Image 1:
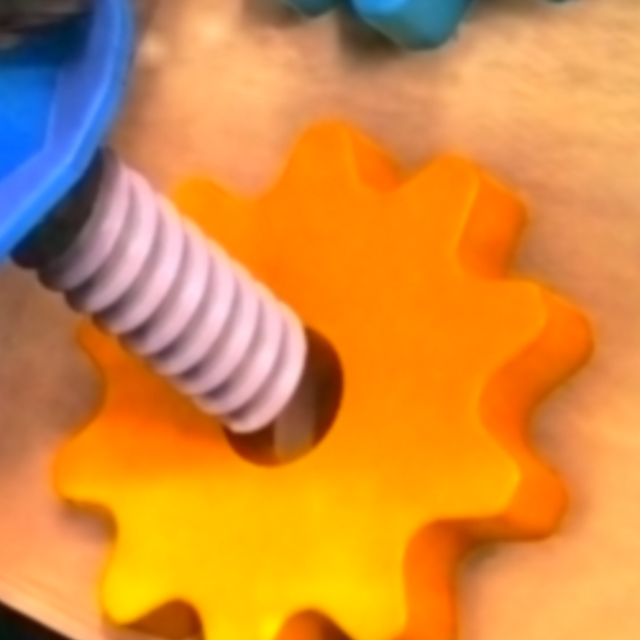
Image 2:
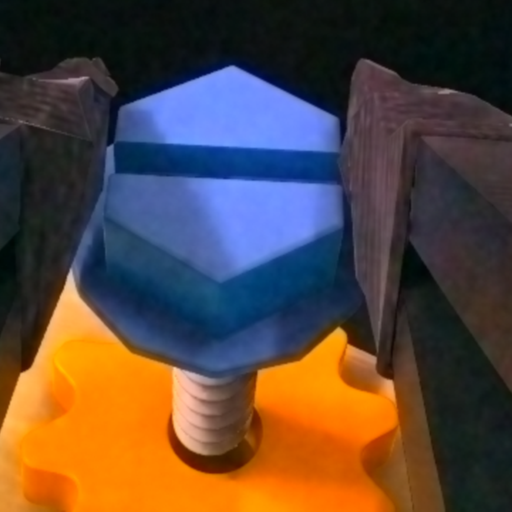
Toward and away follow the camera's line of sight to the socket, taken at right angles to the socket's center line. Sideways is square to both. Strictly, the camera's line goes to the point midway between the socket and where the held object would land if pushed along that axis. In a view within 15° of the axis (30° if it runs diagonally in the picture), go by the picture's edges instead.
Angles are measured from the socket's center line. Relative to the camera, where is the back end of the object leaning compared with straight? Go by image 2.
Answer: Toward the camera
